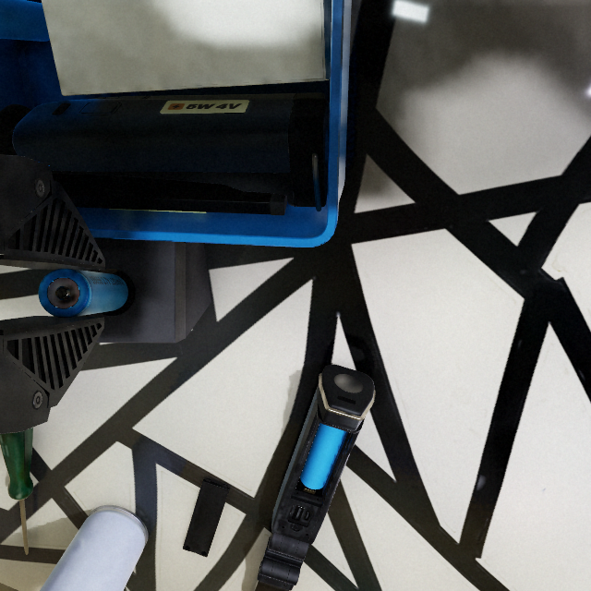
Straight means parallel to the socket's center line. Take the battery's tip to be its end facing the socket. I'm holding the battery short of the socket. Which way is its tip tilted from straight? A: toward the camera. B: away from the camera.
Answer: B
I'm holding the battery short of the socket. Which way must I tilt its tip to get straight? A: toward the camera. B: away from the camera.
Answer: A
